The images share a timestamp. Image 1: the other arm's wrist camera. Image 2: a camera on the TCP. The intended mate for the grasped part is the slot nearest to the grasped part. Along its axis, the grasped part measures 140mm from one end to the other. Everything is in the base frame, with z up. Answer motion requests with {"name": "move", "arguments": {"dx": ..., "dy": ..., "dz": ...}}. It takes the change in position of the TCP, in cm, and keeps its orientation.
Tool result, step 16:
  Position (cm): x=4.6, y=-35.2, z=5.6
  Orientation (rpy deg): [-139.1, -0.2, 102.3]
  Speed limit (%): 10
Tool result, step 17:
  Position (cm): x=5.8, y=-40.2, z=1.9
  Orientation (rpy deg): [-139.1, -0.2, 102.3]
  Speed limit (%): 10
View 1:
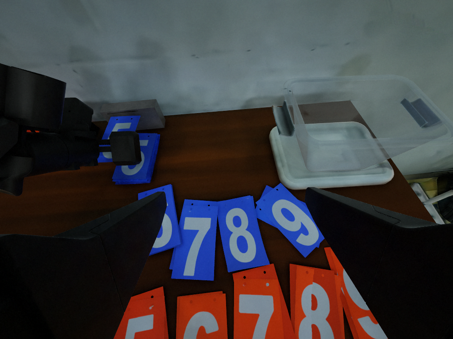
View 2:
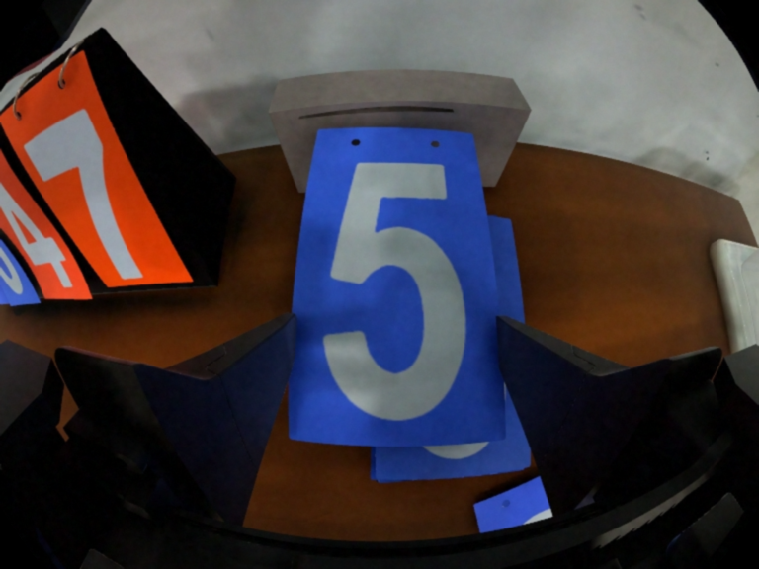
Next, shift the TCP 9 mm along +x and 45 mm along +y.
{"name": "move", "arguments": {"dx": 0.9, "dy": 4.5, "dz": 0.0}}
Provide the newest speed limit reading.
10%
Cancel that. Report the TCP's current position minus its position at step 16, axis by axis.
x=1.2, y=-5.0, z=-3.7
